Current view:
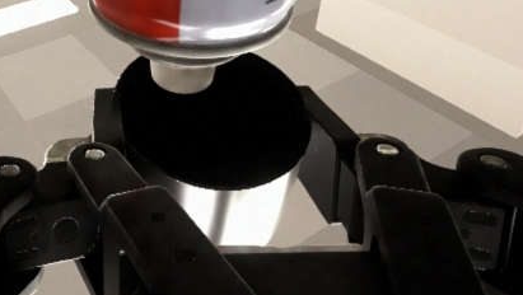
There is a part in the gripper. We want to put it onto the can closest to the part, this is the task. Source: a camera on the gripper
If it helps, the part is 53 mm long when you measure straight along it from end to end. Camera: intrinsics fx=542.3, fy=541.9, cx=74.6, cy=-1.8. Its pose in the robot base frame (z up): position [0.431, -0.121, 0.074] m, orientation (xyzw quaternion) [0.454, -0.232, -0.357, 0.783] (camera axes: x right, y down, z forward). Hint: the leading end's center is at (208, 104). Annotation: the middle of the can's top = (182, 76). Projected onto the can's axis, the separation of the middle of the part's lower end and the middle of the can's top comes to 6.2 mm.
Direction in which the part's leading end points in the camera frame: [-0.04, -0.80, -0.60]
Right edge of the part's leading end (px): (311, 118)
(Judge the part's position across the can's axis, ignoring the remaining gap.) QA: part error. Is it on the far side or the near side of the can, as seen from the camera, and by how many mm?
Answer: Near side, 2.9 mm
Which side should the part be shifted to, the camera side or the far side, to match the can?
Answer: The far side, 2.9 mm.
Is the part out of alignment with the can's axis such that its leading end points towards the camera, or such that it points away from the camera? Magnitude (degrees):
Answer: Towards, 8°
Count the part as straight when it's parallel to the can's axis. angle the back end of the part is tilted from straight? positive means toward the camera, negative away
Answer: -8°
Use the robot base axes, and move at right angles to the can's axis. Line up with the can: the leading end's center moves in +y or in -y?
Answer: +y
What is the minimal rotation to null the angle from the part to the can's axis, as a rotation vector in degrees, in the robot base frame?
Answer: [-6, 6, 0]
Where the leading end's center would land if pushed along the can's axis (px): (210, 85)
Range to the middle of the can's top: 15.4 cm
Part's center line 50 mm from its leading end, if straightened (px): (196, 227)
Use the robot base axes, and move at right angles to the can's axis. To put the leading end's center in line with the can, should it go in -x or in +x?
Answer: -x
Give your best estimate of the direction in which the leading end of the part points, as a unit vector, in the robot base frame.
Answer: [0.11, 0.10, -0.99]
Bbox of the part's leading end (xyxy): [112, 40, 311, 189]
